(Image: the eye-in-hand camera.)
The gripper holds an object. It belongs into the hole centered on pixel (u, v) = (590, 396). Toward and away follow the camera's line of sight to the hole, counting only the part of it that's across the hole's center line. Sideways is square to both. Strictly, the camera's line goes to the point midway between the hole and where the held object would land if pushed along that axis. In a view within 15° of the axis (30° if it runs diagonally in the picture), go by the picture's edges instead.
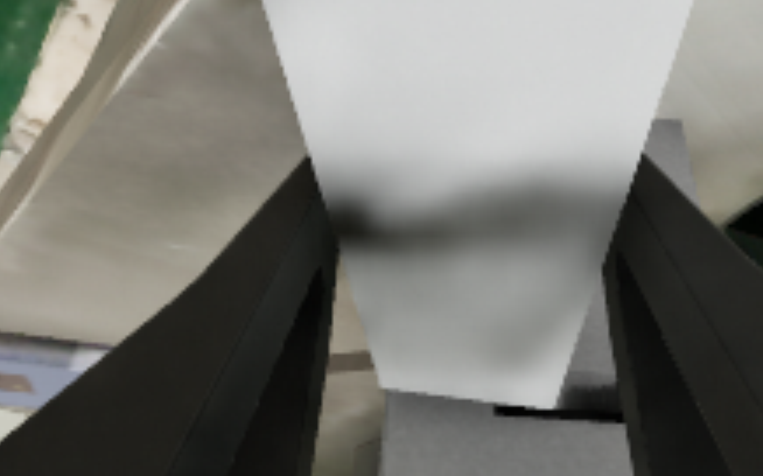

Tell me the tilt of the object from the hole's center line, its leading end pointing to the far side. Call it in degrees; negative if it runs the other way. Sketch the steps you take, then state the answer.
Leading end at [467, 387]
50 mm back along its center line: [467, 310]
If it were straight, that would be at [496, 289]
The difference has a component of 33.1 px to the near side
At about 6.08 px/mm, that's 33.1 / 6.08 = 5.4 mm
Its tail end leans asin(5.4 / 50) = 6° that way, so its leading end points to the far side
Final answer: 6
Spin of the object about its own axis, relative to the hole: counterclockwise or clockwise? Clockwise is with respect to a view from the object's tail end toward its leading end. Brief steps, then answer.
Across its leading end, its midline runs from [382, 376] to [553, 398]
Matched to the hole, that would run from [381, 384] to [553, 390]
So it's rolled about 5° clockwise
Final answer: clockwise
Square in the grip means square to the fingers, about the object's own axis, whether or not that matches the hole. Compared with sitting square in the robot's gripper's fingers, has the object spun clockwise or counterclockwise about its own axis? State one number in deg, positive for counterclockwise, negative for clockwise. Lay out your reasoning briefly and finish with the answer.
Across its leading end, its midline runs from [382, 376] to [553, 398]
Square in the fingers, that would run from [381, 387] to [553, 387]
So it's rolled about 6° clockwise
Final answer: -6
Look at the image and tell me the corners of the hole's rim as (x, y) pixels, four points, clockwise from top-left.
[494, 365], [681, 377], [690, 427], [494, 415]
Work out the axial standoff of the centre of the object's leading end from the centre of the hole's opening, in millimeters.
2.0 mm
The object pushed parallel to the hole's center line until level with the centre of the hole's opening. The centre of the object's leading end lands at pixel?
[466, 390]
